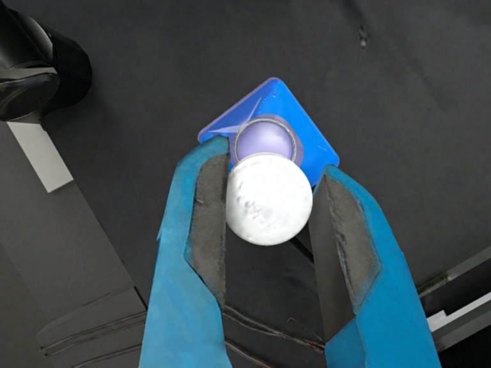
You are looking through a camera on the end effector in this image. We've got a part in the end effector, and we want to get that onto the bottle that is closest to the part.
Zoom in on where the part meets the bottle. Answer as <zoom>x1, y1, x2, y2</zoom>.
<zoom>130, 90, 340, 300</zoom>
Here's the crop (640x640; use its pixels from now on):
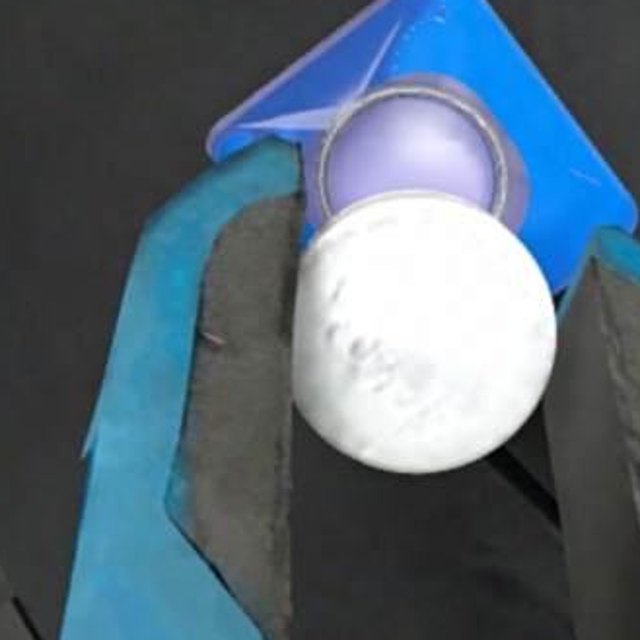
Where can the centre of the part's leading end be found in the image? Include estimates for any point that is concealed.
(411, 317)
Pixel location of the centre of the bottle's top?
(412, 180)
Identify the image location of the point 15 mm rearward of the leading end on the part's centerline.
(414, 330)
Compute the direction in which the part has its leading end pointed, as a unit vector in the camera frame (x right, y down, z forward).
[0.03, -0.10, 0.99]
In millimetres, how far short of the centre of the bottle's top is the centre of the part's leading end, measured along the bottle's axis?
Hard to tell when looking along the axis: about 12 to 33 mm. A side view would help.
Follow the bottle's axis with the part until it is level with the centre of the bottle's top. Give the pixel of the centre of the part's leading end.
(409, 298)
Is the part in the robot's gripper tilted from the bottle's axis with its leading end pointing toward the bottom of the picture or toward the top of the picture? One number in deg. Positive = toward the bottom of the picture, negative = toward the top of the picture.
2
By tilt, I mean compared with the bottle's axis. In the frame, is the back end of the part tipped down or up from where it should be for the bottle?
up
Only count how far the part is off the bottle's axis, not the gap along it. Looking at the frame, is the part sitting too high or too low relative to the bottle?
Too low
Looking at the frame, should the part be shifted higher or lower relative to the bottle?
Higher
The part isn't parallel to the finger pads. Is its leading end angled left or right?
right
